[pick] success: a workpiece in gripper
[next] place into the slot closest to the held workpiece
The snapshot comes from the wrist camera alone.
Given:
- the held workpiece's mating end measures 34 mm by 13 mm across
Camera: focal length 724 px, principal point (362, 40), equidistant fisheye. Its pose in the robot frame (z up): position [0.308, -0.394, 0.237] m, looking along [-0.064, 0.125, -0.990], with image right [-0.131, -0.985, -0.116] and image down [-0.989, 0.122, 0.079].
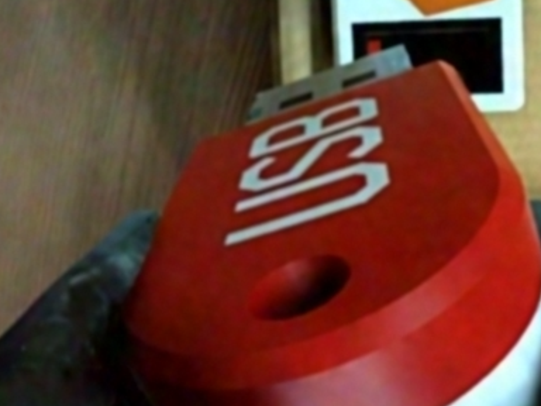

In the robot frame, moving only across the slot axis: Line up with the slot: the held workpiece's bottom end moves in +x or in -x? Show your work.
Move right ≈ 18.3 mm, along [-0.13, -0.99, 0.00]
Move down in the image ≈ -3.2 mm, along [-0.99, 0.13, 0.00]
x: 18.3 × -0.13 + -3.2 × -0.99 = 0.8 mm
So: +x
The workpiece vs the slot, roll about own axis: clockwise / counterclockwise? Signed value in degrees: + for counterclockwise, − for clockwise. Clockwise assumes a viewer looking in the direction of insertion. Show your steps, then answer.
Across its leading end, its midline runs from (267, 118) to (410, 69)
Matched to the slot, that would run from (263, 98) to (414, 89)
So it's rolled about 16° counterclockwise
So: 16
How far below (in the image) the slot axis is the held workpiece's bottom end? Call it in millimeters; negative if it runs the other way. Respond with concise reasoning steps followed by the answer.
Leading end at (338, 94), slot at (427, 58)
Gap along the axis ≈ 48.1 mm
Pushed straight in, it lands at (363, 68)
Its miss has a component of 11.3 px down in the image
Scale that way ≈ 3.5 px/mm
Offset = 11.3 / 3.5 = 3.2 mm
So: 3.2
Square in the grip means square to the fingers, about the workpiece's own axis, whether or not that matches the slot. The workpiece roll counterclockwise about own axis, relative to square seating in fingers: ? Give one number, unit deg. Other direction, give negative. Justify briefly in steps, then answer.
Across its leading end, its midline runs from (267, 118) to (410, 69)
Square in the fingers, that would run from (262, 96) to (414, 91)
So it's rolled about 18° counterclockwise
So: 18
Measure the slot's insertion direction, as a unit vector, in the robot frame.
[0.00, 0.00, -1.00]
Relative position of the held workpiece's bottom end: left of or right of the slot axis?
Left
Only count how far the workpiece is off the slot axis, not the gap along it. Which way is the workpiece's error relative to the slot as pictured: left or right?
Left
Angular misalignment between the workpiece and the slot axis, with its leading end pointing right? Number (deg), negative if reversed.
-8
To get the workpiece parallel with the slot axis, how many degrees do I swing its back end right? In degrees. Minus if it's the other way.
-8
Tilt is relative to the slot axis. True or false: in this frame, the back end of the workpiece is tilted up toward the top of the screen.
False
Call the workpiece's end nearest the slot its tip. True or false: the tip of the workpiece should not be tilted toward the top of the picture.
True
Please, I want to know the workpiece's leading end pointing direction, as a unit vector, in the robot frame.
[0.15, 0.13, -0.98]
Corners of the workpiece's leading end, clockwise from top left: (257, 92), (401, 43), (419, 95), (277, 143)
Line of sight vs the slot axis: 6 degrees
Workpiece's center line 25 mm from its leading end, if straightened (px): (318, 114)
